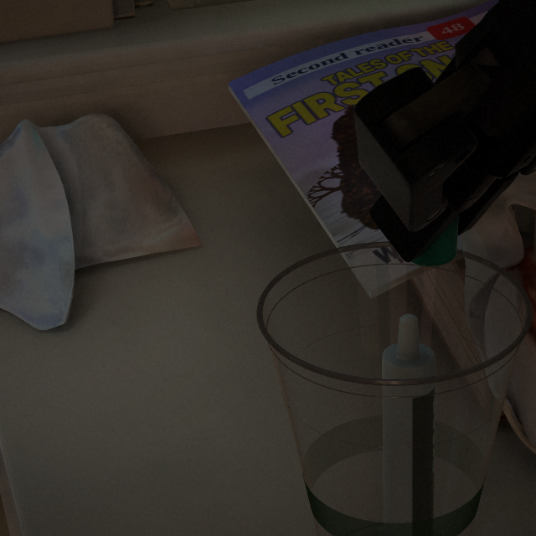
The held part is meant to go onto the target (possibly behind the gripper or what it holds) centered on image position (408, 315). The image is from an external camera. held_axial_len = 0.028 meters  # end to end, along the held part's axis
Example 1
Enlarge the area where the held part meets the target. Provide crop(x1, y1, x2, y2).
crop(350, 220, 500, 370)
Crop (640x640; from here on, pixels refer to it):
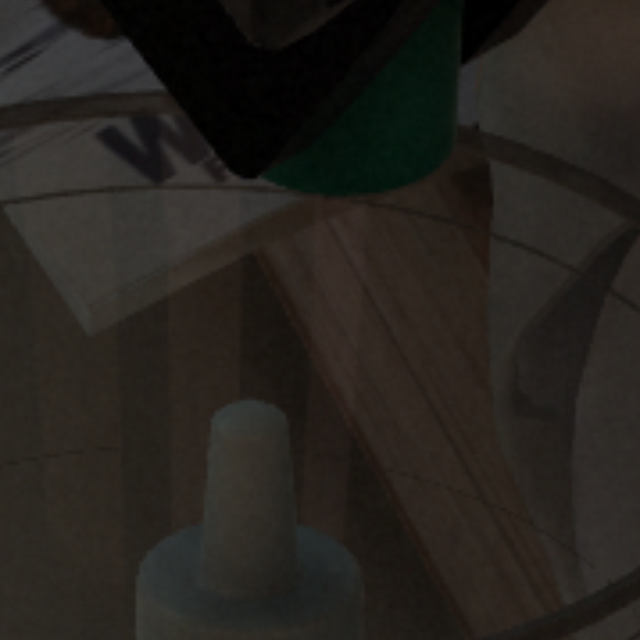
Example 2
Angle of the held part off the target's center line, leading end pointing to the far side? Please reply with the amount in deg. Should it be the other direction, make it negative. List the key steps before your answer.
If it were straight, the held part would be seen about 61° from end-on
It's seen about 62° from end-on
Its tail end leans 62 - 61 = 1° to the far side, so its leading end points to the near side
Answer: -1
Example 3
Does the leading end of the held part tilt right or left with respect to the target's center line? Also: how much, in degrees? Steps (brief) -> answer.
Leading end at (344, 145)
10 mm back along its center line: (342, 28)
If it were straight, that would be at (345, 29)
The difference has a component of 2.8 px left
At about 13.22 px/mm, that's 2.8 / 13.22 = 0.2 mm
Its tail end leans asin(0.2 / 10) = 1° that way, so its leading end points right
Answer: 1° right
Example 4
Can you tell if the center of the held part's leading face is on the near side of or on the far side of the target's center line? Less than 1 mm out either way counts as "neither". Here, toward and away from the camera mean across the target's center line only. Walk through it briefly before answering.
Leading end at (344, 145), target at (249, 405)
Gap along the axis ≈ 25.6 mm
Pushed straight on, it lands at (341, 431)
Its miss has a component of 24.9 px to the near side
Scale that way ≈ 6.58 px/mm
Offset = 24.9 / 6.58 = 3.8 mm
Answer: Near side
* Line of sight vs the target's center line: 59°
